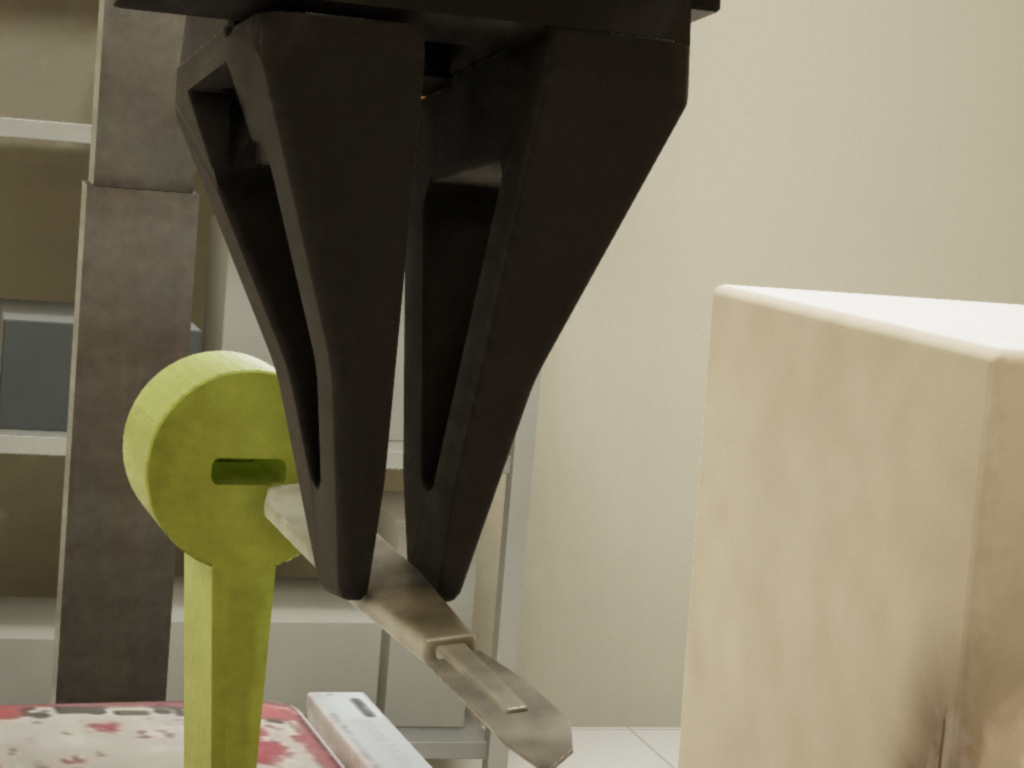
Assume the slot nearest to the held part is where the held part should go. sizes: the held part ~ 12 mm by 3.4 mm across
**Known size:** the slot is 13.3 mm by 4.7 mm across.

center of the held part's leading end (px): (287, 493)
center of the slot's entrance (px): (248, 471)
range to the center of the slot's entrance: 37.4 cm
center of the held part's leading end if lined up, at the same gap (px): (271, 491)
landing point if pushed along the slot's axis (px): (263, 473)
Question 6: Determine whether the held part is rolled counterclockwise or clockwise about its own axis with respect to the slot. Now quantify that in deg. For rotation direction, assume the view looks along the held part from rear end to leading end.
7° counterclockwise
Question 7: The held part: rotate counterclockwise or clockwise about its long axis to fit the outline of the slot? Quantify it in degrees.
7° clockwise
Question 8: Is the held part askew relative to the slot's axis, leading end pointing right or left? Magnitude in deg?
0°
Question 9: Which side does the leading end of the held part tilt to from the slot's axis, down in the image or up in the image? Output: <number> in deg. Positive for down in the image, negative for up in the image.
-1
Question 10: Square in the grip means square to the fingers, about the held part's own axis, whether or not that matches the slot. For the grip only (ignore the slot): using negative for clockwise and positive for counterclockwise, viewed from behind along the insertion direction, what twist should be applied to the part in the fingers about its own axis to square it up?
-8°
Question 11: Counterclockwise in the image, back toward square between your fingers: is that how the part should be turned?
No
